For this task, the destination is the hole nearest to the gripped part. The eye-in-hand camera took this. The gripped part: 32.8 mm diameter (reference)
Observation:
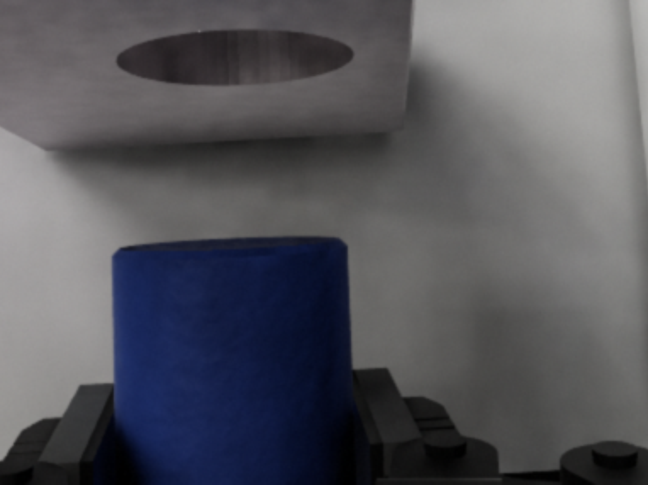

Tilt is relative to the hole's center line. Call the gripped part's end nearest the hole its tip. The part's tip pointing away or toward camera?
toward
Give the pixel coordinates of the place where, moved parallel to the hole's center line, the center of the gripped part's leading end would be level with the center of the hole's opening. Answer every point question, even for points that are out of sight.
(225, 65)
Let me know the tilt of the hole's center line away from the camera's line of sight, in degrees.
76°
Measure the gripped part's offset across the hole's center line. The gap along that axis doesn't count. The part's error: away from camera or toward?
Away from the camera.
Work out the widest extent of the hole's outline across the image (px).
238 px
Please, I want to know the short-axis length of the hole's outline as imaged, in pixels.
56 px
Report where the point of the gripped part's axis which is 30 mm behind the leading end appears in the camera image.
(237, 462)
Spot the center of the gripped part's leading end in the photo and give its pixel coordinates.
(230, 243)
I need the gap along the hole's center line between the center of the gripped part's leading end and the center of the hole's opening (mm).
25.7 mm
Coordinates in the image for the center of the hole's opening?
(236, 60)
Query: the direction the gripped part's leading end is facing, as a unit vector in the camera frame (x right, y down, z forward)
[-0.04, -1.00, 0.09]
